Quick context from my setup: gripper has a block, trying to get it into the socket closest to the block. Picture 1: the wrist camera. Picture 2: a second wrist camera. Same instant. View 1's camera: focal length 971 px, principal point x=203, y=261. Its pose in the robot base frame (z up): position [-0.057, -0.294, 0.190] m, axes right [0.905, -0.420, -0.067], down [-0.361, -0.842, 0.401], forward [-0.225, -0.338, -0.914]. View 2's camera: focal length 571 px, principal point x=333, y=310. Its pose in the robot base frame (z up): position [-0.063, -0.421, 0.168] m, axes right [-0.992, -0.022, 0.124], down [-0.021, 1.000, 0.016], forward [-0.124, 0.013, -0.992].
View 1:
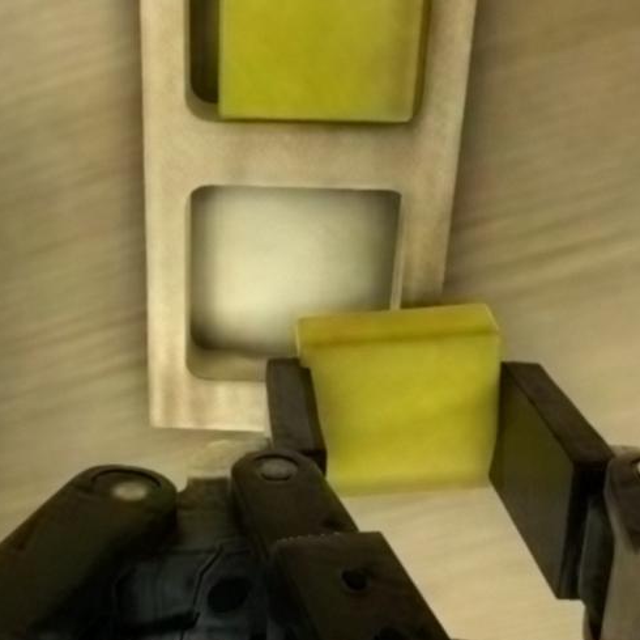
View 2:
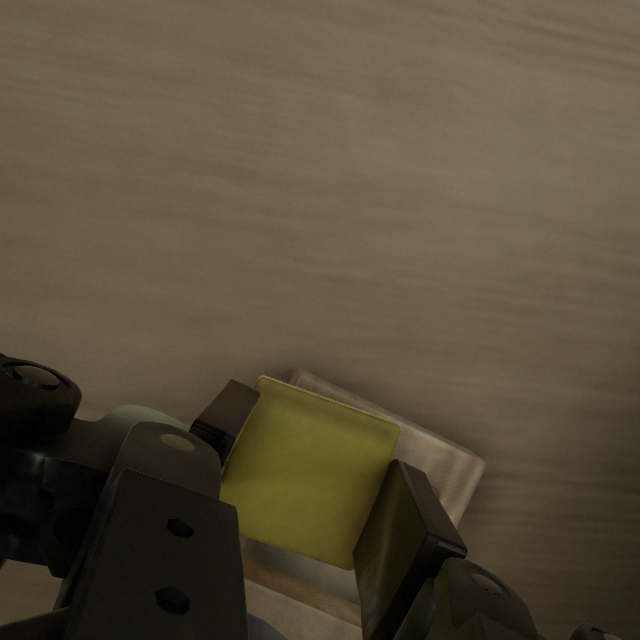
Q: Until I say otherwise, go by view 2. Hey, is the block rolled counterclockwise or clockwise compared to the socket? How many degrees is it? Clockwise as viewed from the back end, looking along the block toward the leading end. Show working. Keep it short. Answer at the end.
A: Across its leading end, its midline runs from x=235, y=440 to x=369, y=487
Matched to the socket, that would run from x=238, y=433 to x=366, y=494
So it's rolled about 6° counterclockwise
Final answer: counterclockwise, 6 degrees

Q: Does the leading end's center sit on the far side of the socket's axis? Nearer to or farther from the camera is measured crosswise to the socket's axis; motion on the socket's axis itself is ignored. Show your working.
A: View 2: leading end at x=303, y=464, socket at x=340, y=531
View 1: leading end at x=391, y=385, socket at x=293, y=289
Let g be the gap along the axis, d the offset away from view 2's camera, and s the offset to the right in view 2
s ≈ -3.8 mm
In view 2 it looks -16.4 mm out along the axis: 0.4 g + 0.92 d + 0.03 s = -16.4
In view 1 it looks 17.6 mm out along the axis: 0.43 g - 0.71 d + 0.57 s = 17.6
Solving: g = 9.7 mm, d = -21.9 mm
Final answer: no

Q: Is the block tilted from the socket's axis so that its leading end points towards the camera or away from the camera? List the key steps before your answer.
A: If it were straight, the block would be seen about 16° from end-on
It's seen about 12° from end-on
Its back end leans 16 - 12 = 4° towards the camera, so its leading end points away from the camera
Final answer: away

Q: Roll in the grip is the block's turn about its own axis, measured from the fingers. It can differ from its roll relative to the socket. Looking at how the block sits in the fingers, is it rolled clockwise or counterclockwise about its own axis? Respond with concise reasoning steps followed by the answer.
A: Across its leading end, its midline runs from x=235, y=440 to x=369, y=487
Square in the fingers, that would run from x=238, y=433 to x=366, y=494
So it's rolled about 6° counterclockwise
Final answer: counterclockwise
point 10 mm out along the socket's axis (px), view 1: x=294, y=314
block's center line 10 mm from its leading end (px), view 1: x=400, y=419
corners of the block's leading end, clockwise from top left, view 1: x=294, y=315, x=487, y=300, x=482, y=450, x=305, y=462
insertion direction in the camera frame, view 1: [0.07, -0.40, 0.91]
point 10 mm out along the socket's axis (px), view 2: x=346, y=549
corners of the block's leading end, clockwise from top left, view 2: x=260, y=373, x=392, y=420, x=346, y=555, x=209, y=509
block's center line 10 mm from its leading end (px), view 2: x=305, y=473
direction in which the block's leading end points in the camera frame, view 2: [-0.11, 0.06, 0.99]
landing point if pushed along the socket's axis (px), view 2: x=300, y=452
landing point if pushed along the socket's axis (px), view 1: x=386, y=357
